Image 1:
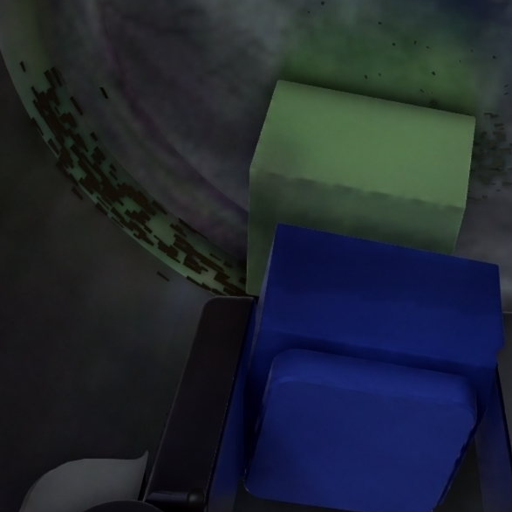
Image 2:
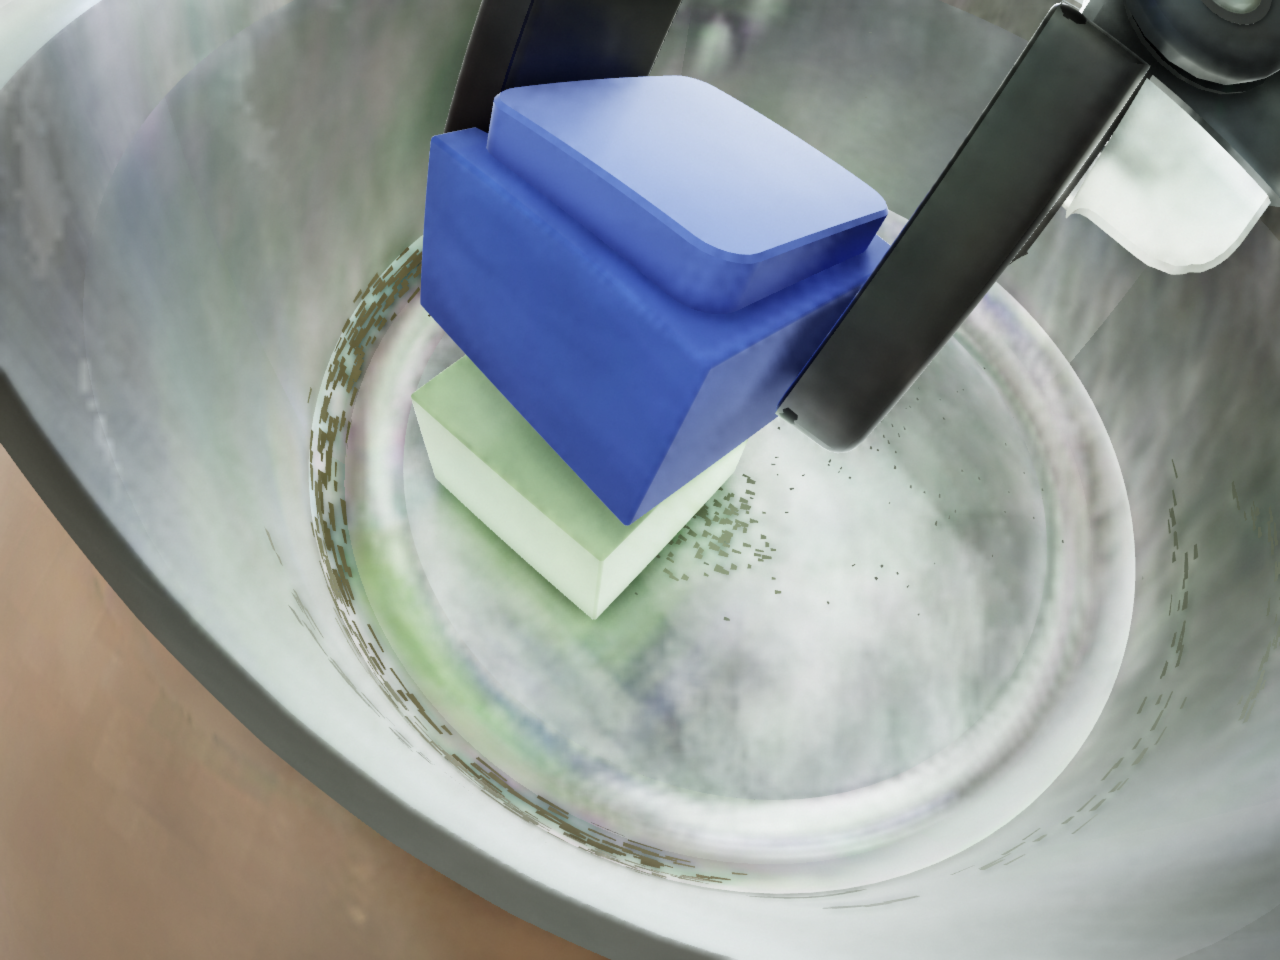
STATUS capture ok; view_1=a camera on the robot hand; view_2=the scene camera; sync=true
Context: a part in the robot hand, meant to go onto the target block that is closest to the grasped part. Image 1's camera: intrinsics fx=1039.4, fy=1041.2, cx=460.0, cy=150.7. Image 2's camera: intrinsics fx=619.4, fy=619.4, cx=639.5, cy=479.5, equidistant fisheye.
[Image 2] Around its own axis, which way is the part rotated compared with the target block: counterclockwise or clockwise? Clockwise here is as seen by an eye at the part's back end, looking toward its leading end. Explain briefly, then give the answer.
Across its leading end, its midline runs from (538, 260) to (740, 445)
Matched to the target block, that would run from (527, 264) to (749, 437)
So it's rolled about 6° clockwise
Answer: Clockwise

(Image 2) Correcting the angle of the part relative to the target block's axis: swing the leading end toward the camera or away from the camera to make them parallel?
Away

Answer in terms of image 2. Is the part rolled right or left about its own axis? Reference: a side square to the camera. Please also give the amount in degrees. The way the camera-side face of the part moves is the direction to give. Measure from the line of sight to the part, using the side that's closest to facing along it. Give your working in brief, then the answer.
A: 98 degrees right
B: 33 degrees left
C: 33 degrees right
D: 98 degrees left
Across its leading end, its midline runs from (538, 260) to (740, 445)
Square to the camera, that would run from (489, 295) to (770, 394)
So it's rolled about 33° left
Answer: B

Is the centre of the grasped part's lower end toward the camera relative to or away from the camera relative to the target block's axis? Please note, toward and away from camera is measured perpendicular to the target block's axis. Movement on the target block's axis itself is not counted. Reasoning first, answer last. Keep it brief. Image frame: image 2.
Image 2: leading end at (630, 342), target block at (592, 389)
Image 1: leading end at (365, 317), target block at (348, 254)
Let g be the gap along the axis, d the offset away from image 2's camera, and s the offset to the right in image 2
s ≈ 3.6 mm
In image 2 it looks 5.2 mm out along the axis: 0.65 g + 0.76 d - 0.03 s = 5.2
In image 1 it looks 8.5 mm out along the axis: 0.79 g - 0.48 d - 0.38 s = 8.5
Solving: g = 11.0 mm, d = -2.4 mm
Answer: Toward

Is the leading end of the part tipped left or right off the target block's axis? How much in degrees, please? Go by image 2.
9 degrees left

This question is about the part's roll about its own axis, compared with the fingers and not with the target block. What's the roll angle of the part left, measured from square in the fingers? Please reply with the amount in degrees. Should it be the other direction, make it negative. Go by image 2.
10

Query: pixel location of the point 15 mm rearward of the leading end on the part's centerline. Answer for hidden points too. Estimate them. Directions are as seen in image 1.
(360, 400)

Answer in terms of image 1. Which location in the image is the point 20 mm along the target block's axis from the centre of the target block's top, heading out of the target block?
(325, 365)

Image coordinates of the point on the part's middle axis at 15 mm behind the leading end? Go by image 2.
(674, 224)

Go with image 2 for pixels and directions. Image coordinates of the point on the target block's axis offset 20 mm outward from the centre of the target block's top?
(604, 256)

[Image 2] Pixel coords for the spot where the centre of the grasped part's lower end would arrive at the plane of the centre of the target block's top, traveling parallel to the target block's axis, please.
(620, 408)

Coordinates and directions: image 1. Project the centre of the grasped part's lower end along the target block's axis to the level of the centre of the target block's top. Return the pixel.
(376, 258)
